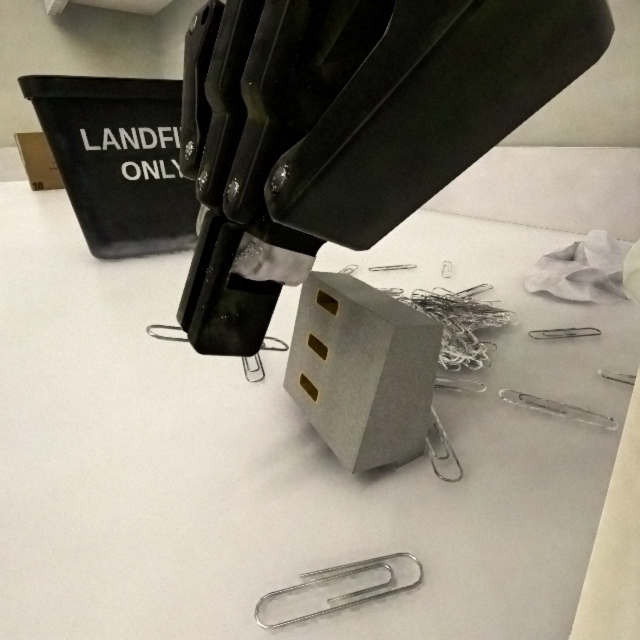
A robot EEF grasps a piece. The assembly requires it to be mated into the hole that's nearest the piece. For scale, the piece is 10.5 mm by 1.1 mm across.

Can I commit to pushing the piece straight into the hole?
No. Tilt the piece's rear end 7° down in the image and 11° away from the camera, pivoting on its leading end. Move the piece 0.0045 m away from the camera. Then slide it straight in.
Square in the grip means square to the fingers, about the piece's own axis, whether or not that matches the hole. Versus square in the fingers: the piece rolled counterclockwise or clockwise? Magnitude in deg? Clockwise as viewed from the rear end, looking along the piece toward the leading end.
counterclockwise, 2°
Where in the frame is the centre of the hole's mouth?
[317, 346]
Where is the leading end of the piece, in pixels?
[286, 344]
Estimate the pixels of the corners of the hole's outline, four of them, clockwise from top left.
[309, 332], [328, 348], [325, 361], [307, 344]
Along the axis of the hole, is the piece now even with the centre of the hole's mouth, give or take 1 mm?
no
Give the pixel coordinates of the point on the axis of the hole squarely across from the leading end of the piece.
[281, 348]
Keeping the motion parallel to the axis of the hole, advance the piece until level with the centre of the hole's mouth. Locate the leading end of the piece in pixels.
[323, 343]
